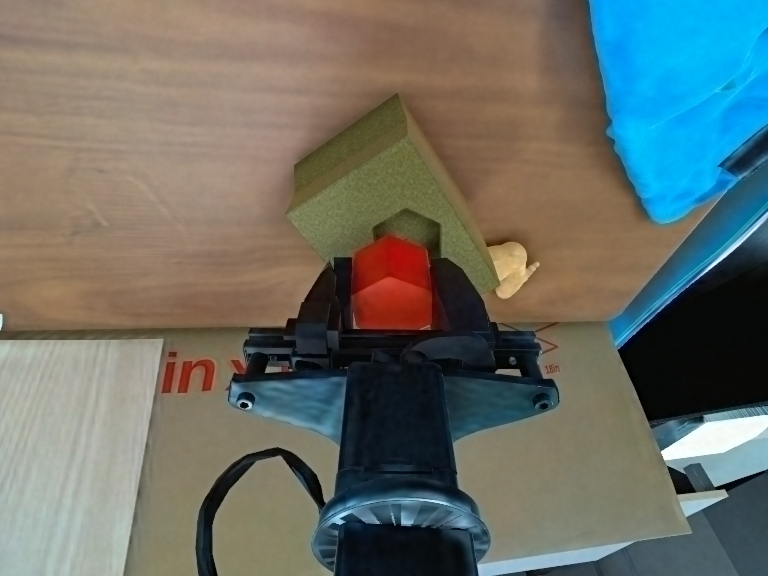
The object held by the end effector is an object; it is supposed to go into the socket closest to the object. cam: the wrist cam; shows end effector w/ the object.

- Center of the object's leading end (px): [391, 266]
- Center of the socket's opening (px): [407, 243]
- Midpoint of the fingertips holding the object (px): [391, 281]
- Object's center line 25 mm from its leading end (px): [392, 308]
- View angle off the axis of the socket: 29 degrees
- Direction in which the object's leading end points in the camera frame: [0.00, -0.68, 0.74]
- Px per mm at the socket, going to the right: 2.1

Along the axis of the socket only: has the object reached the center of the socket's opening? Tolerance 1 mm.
No
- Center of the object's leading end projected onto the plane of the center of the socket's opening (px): [392, 243]

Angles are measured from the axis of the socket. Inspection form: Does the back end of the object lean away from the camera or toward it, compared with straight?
The back end leans 8° away from the camera.

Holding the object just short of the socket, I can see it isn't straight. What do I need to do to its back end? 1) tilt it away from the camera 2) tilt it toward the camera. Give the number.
2

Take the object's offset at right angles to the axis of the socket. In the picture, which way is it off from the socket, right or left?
left

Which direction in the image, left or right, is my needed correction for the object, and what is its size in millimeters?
Right, 7.2 mm

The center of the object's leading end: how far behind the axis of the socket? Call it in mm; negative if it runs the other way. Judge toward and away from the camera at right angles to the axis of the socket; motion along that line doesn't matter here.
0.2
